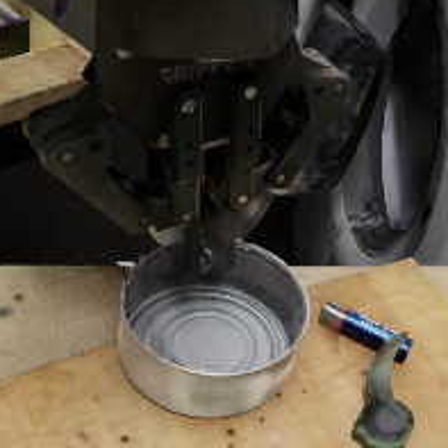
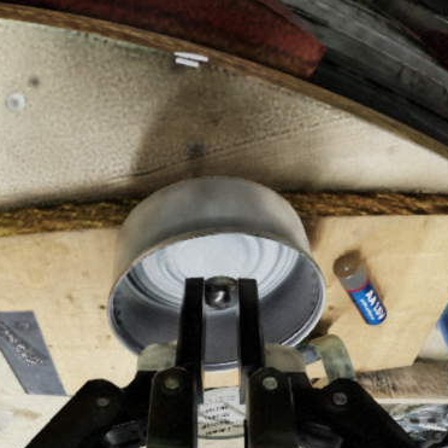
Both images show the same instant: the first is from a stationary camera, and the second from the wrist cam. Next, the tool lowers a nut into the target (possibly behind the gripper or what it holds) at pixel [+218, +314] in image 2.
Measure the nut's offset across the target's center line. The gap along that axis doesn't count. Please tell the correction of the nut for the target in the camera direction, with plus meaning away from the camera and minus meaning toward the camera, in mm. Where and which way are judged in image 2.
+20.8 mm
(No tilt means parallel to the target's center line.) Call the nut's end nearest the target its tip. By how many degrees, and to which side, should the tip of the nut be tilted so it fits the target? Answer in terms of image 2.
6° to the left
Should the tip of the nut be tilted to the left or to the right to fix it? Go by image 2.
The tip should be tilted to the left.
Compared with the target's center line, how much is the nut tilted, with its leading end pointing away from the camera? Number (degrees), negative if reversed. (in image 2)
2
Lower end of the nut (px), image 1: [199, 261]
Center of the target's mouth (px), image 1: [217, 300]
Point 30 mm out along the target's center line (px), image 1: [227, 254]
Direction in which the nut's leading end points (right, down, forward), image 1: [-0.17, 0.74, 0.65]
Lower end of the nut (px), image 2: [221, 289]
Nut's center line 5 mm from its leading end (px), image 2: [221, 300]
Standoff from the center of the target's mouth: 5.1 mm
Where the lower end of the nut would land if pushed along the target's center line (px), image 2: [219, 278]
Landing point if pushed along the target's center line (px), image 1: [198, 269]
